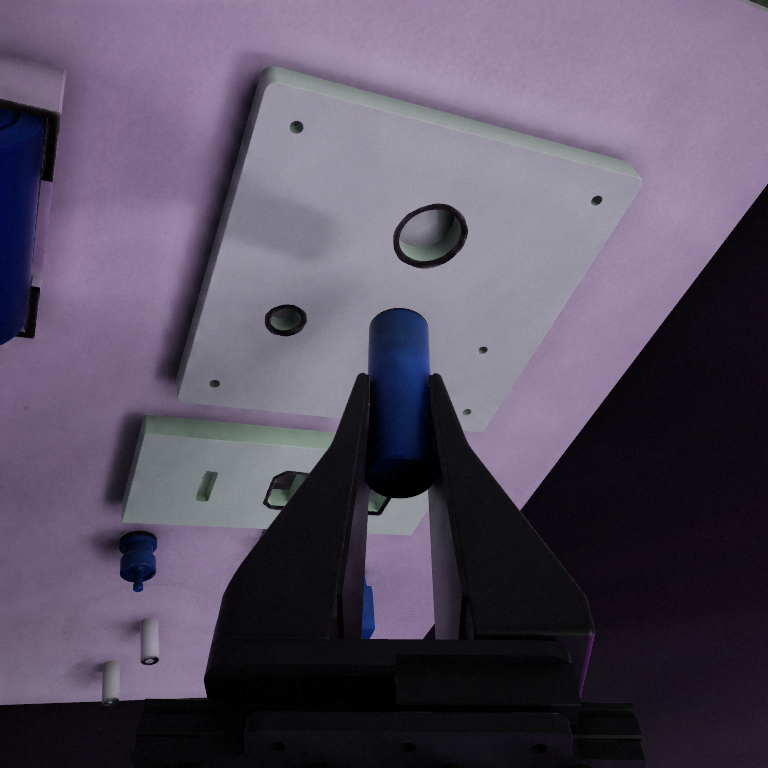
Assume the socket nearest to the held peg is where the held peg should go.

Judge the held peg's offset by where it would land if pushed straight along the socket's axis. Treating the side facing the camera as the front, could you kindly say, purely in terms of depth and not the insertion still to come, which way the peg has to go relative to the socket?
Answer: Toward the front
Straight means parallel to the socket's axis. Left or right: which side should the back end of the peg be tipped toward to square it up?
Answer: Right
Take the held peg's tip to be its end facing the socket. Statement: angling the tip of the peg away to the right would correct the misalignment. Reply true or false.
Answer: false
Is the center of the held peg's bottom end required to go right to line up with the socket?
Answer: Yes
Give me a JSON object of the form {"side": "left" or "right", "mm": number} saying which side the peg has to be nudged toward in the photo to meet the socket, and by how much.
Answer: {"side": "right", "mm": 16.8}
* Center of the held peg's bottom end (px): x=398, y=329
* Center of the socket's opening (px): x=430, y=236
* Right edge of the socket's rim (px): x=460, y=225
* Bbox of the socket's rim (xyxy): [399, 209, 461, 262]
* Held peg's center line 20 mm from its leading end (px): x=399, y=383
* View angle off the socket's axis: 39 degrees
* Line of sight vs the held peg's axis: 43 degrees
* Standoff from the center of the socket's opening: 26.3 mm
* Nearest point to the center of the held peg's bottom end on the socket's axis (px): x=454, y=295
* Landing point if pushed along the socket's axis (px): x=379, y=268
